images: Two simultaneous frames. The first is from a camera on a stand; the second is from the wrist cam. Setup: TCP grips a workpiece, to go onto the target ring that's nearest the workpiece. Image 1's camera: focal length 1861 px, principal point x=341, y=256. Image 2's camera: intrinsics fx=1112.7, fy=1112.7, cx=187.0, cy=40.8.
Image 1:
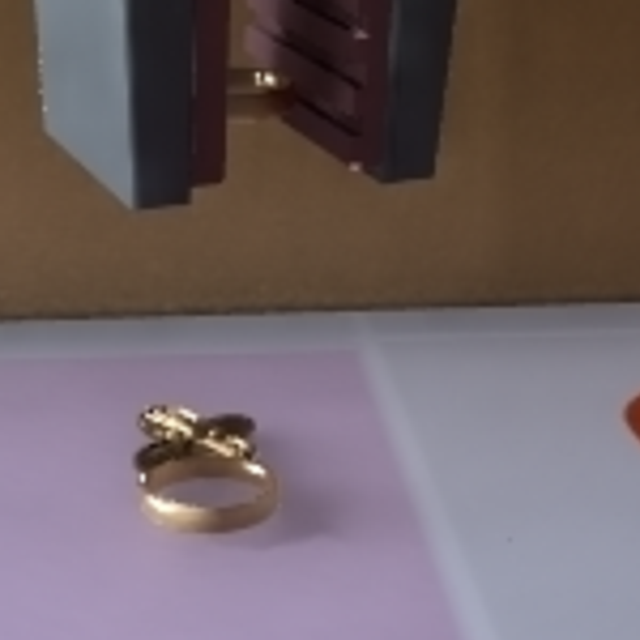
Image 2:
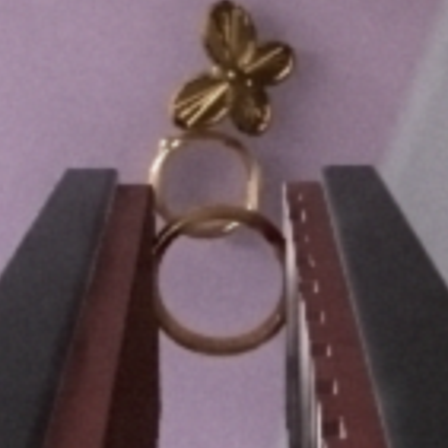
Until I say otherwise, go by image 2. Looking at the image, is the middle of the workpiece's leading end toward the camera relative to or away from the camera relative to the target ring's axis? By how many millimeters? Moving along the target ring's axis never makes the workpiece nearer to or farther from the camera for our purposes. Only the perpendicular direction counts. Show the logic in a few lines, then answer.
Image 2: leading end at x=224, y=273, target ring at x=201, y=185
Image 1: leading end at x=224, y=106, target ring at x=206, y=480
Let g be the gap along the axis, d the offset away from image 2's camera, and s the offset to the right in image 2
s ≈ 2.6 mm
In image 2 it looks 6.9 mm out along the axis: 0.27 g + 0.96 d - 0.04 s = 6.9
In image 1 it looks 31.4 mm out along the axis: 0.91 g - 0.39 d + 0.13 s = 31.4
Solving: g = 33.3 mm, d = -2.1 mm
So: Toward, 2.1 mm
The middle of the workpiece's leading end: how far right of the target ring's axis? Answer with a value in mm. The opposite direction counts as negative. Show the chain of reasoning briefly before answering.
Leading end at x=224, y=273, target ring at x=201, y=185
Gap along the axis ≈ 33.2 mm
Pushed straight on, it lands at x=225, y=167
Its miss has a component of 22.9 px right
Scale that way ≈ 8.98 px/mm
Offset = 22.9 / 8.98 = 2.6 mm
So: +2.6
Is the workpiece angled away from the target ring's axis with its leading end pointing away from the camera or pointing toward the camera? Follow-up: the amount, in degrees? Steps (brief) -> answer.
If it were straight, the workpiece would be seen about 20° from end-on
It's seen about 20° from end-on
Its rear end leans 20 - 20 = 0°
So: 0°
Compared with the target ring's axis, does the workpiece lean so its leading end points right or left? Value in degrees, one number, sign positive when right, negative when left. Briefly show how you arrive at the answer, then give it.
Leading end at x=224, y=273
10 mm back along its center line: x=225, y=322
If it were straight, that would be at x=224, y=321
The difference has a component of 1.1 px right
At about 13.72 px/mm, that's 1.1 / 13.72 = 0.1 mm
Its rear end leans asin(0.1 / 10) = 1° that way, so its leading end points left
So: -1
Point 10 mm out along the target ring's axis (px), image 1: x=205, y=375
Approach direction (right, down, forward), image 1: [-0.02, 0.95, 0.30]
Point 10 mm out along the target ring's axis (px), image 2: x=199, y=212
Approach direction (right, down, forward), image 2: [0.04, -0.15, 0.99]
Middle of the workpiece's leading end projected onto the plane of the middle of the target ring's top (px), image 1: x=225, y=467
